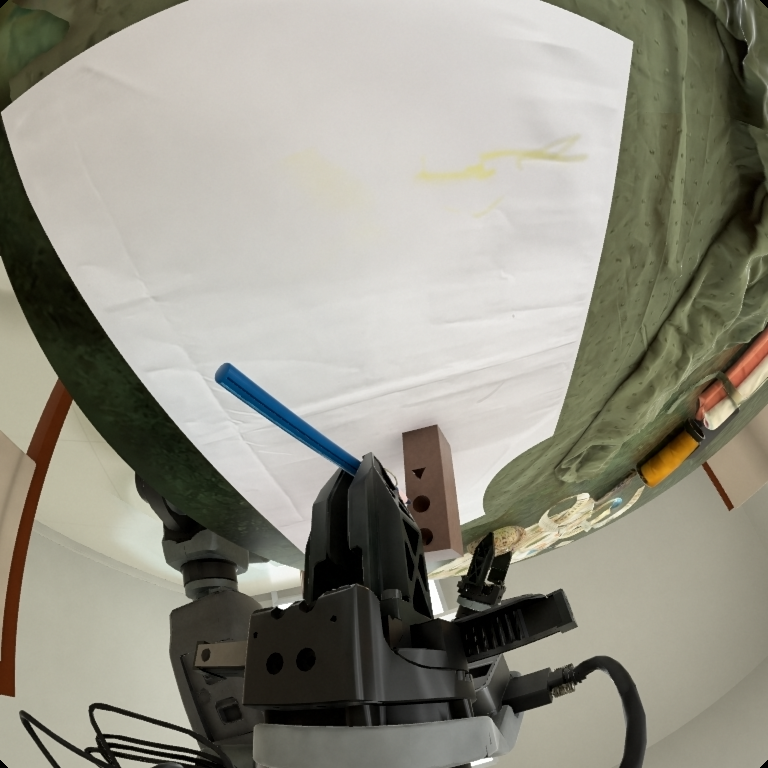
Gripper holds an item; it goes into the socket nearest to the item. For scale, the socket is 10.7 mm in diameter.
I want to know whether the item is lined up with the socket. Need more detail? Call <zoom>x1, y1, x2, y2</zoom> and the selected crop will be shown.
<zoom>360, 450, 460, 550</zoom>
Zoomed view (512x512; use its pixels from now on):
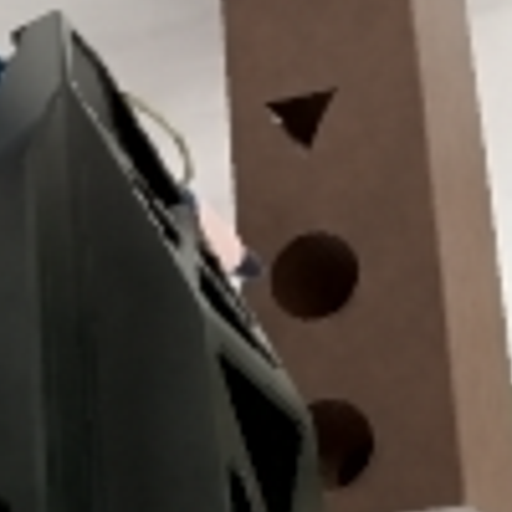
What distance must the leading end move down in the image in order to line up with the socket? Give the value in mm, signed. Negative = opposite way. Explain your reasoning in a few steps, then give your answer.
Leading end at (256, 273), socket at (314, 276)
Gap along the axis ≈ 14.3 mm
Pushed straight in, it lands at (298, 308)
Its miss has a component of 30.2 px down in the image
Scale that way ≈ 8.28 px/mm
Offset = 30.2 / 8.28 = 3.6 mm
Final answer: -3.6
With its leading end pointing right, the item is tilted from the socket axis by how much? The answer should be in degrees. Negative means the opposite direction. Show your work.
Leading end at (256, 273)
10 mm back along its center line: (216, 248)
If it were straight, that would be at (223, 246)
The difference has a component of 6.8 px left
At about 9.27 px/mm, that's 6.8 / 9.27 = 0.7 mm
Its back end leans asin(0.7 / 10) = 4° that way, so its leading end points right
Final answer: 4
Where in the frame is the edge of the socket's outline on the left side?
(269, 282)
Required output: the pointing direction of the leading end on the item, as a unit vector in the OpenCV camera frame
[0.46, 0.52, 0.72]
